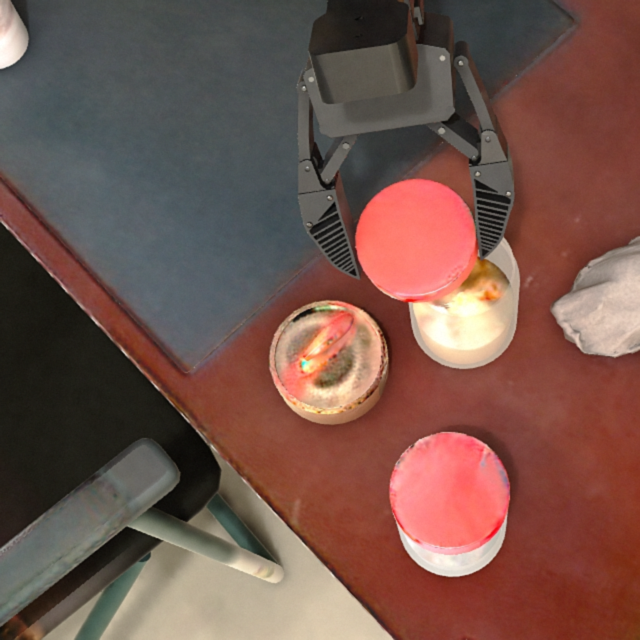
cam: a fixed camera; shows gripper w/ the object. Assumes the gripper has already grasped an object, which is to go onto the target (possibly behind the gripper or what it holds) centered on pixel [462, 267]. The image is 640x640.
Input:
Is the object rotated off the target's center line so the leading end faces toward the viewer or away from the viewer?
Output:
Away

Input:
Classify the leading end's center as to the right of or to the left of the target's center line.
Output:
Left

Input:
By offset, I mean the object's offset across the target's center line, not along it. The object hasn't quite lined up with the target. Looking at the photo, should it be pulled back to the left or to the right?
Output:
It should be pulled back to the right.

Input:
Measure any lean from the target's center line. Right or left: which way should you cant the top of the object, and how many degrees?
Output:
Right, 6 degrees

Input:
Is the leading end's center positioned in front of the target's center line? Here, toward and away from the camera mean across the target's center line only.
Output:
No

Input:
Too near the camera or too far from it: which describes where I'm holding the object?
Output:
Too far from it.
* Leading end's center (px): (418, 243)
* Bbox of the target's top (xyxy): [410, 218, 514, 316]
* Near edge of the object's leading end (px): (423, 302)
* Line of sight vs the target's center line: 20°
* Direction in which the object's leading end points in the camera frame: [0.19, 0.19, 0.96]
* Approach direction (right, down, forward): [0.10, 0.31, 0.94]
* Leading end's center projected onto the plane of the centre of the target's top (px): (420, 262)
